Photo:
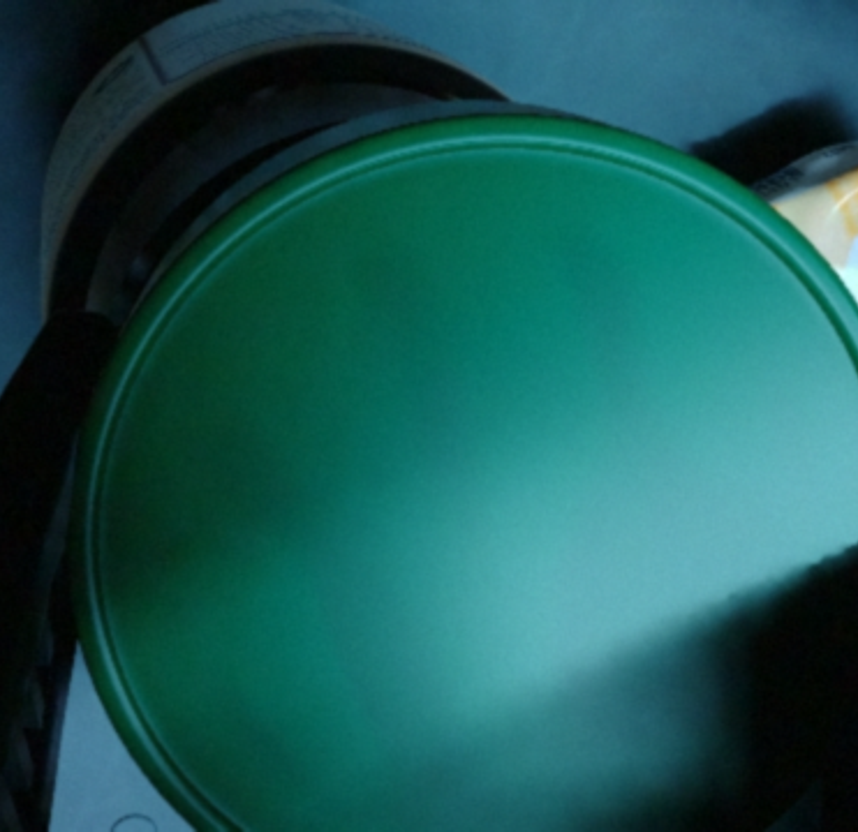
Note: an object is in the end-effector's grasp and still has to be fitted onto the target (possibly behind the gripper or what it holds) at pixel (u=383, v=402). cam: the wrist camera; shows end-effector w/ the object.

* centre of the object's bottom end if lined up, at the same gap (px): [431, 480]
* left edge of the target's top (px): [90, 428]
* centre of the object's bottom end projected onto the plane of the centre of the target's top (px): [417, 398]
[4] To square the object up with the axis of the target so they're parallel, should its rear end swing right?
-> yes
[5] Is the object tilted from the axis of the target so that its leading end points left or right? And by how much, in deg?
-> 9° right
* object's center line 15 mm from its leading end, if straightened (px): [517, 544]
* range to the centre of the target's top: 16.2 cm
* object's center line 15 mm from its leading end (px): [489, 521]
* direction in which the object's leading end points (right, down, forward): [-0.09, -0.22, 0.97]
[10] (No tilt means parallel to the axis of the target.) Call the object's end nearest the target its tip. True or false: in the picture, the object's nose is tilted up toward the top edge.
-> False
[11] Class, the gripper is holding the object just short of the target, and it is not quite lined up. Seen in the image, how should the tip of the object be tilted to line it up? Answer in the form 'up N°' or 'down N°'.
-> up 8°
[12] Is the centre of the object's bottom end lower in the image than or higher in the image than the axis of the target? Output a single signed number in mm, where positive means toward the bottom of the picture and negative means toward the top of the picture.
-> -0.1
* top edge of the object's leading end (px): [467, 99]
